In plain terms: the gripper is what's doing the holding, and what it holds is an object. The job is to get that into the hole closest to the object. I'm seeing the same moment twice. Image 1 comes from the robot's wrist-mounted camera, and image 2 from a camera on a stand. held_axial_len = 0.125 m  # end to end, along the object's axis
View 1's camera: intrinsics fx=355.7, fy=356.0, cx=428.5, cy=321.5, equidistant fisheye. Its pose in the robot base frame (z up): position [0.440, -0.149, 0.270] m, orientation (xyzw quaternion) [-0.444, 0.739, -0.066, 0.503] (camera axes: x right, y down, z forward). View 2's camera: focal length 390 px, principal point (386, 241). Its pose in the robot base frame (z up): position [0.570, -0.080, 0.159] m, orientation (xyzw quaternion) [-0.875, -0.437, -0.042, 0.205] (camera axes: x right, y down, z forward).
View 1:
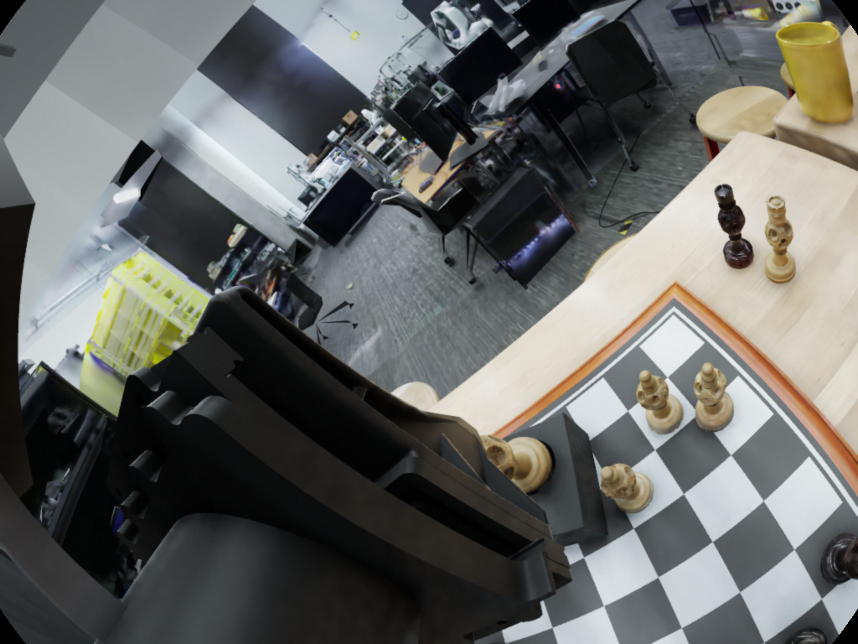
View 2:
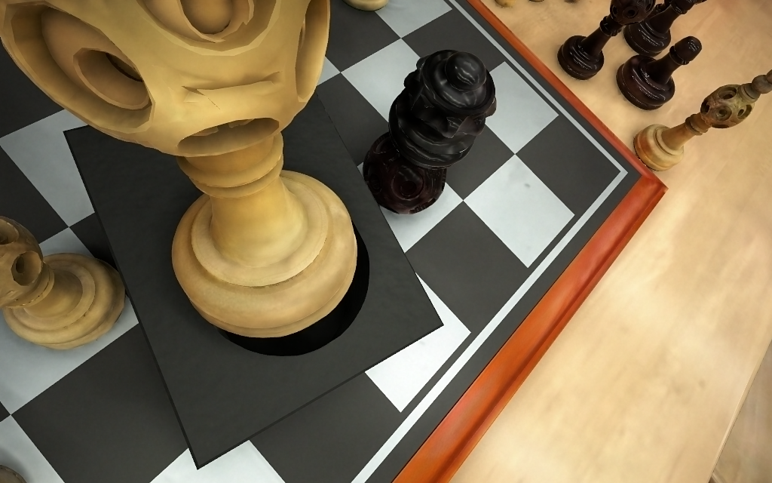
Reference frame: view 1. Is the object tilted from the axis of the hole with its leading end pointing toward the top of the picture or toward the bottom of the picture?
up
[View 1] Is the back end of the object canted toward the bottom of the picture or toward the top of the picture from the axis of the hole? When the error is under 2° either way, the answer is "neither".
down
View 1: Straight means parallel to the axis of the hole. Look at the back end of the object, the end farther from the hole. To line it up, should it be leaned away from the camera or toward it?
Away
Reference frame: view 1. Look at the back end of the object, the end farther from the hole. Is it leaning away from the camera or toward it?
Toward it
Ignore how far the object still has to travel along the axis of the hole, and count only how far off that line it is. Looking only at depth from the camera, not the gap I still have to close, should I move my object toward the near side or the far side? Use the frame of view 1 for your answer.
Toward the far side.
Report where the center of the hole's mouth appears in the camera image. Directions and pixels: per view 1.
(528, 467)
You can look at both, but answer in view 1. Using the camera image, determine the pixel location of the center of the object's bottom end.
(525, 465)
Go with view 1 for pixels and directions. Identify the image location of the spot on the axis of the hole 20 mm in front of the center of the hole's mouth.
(512, 459)
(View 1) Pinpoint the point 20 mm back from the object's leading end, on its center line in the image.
(512, 464)
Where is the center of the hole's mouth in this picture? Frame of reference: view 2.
(287, 266)
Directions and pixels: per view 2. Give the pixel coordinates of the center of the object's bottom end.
(274, 257)
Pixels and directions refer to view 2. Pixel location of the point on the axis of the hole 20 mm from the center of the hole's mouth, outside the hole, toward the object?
(289, 239)
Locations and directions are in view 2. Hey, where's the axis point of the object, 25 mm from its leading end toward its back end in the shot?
(247, 180)
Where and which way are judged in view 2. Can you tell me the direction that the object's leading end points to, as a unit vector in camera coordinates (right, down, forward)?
[-0.07, 0.54, 0.84]
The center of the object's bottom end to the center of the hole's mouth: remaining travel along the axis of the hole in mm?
7.6 mm
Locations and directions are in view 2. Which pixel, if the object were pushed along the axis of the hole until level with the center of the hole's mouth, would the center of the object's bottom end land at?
(274, 266)
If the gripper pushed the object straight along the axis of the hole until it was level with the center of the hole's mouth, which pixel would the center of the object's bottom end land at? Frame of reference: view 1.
(531, 468)
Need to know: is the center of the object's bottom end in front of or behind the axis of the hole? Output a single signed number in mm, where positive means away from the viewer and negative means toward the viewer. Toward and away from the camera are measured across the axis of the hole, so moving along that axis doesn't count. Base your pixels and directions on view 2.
0.0
